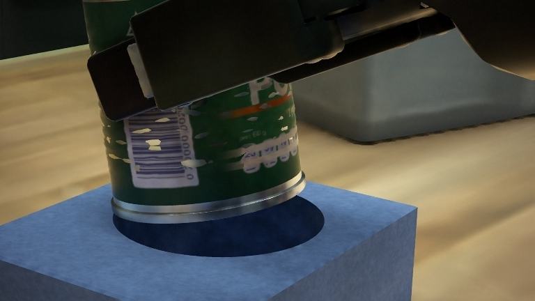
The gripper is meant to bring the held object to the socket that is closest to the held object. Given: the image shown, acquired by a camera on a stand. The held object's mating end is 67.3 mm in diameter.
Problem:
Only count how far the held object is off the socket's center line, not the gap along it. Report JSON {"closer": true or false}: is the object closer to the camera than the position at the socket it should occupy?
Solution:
{"closer": false}

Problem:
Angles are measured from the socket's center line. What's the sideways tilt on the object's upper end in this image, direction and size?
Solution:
Left, 8°

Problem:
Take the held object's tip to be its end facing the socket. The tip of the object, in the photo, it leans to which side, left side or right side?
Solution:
right

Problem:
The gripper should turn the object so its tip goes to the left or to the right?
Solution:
So the tip goes to the left.

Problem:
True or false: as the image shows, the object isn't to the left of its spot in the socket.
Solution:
False

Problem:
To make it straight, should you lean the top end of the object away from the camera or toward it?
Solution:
toward

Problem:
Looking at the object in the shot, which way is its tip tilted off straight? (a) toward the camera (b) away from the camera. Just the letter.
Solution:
a

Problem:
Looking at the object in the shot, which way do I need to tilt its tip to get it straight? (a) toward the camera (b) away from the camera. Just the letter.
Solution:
b
